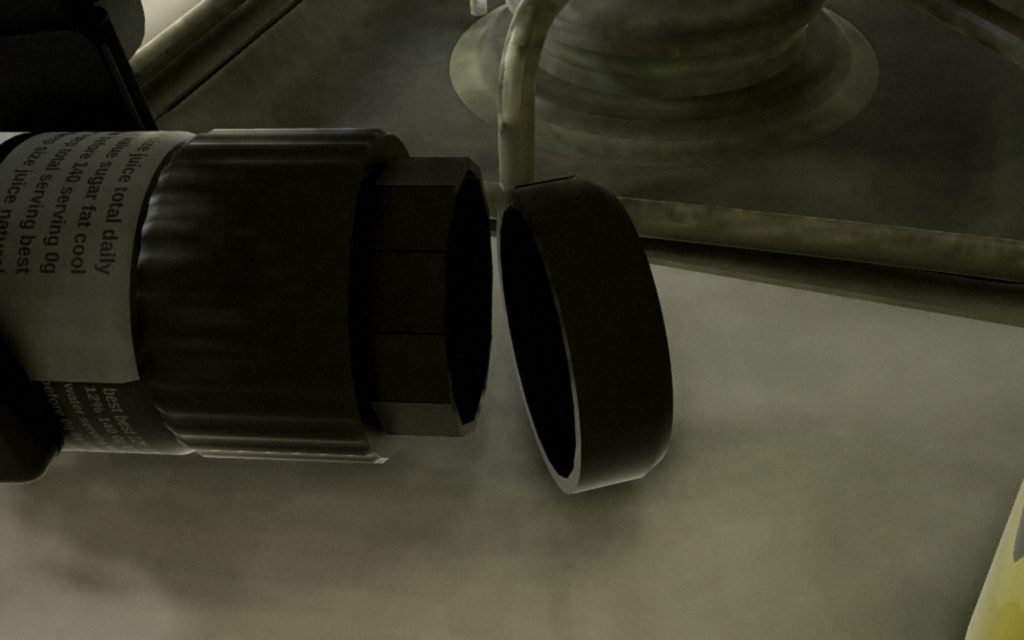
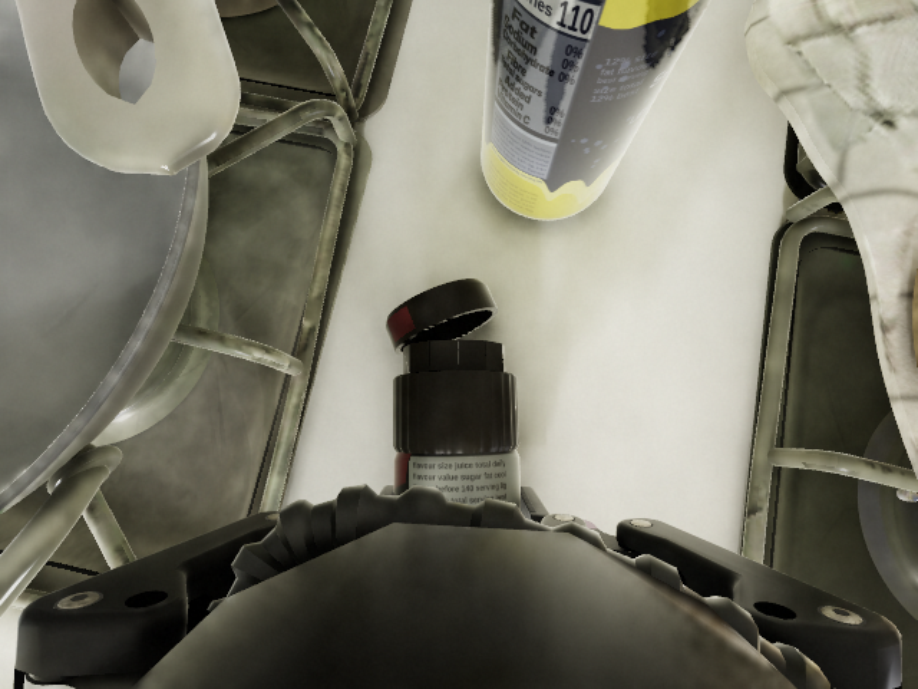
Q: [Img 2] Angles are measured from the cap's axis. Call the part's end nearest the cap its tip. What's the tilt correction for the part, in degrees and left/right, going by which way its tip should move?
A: 21° left
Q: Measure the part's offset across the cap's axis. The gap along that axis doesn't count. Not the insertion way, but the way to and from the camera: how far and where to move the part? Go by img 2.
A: 9.4 mm farther from the camera
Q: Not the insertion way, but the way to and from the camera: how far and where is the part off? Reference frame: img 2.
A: 9.4 mm too close to the camera
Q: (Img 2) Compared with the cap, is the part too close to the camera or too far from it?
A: Too close
